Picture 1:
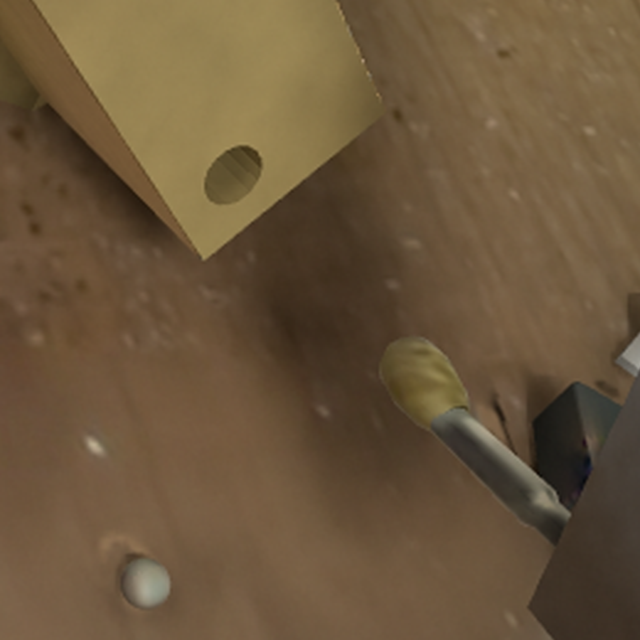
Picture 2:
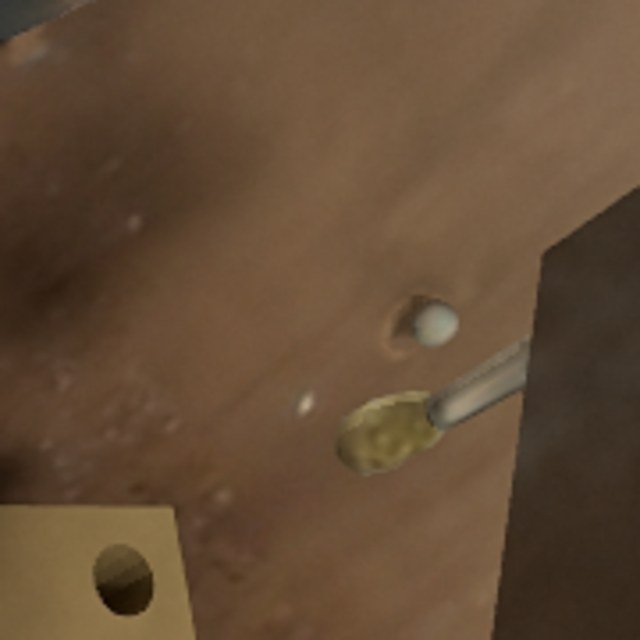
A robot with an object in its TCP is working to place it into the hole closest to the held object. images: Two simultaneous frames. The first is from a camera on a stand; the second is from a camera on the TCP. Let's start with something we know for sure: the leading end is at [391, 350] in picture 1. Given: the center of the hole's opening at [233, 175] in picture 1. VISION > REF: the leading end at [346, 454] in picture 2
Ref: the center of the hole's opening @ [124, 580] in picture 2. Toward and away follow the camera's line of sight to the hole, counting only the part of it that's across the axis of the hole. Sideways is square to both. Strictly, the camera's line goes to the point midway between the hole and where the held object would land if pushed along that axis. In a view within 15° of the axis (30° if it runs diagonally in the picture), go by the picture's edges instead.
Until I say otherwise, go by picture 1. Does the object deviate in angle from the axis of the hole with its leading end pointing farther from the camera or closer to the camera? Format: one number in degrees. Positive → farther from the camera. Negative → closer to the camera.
0
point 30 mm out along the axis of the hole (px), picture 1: [419, 351]
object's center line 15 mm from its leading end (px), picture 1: [500, 455]
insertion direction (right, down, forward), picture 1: [-0.56, -0.55, 0.62]
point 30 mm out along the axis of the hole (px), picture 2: [352, 447]
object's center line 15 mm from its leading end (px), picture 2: [472, 381]
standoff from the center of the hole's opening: 27.7 mm
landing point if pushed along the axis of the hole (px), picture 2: [137, 575]
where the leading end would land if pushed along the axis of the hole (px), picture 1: [222, 188]
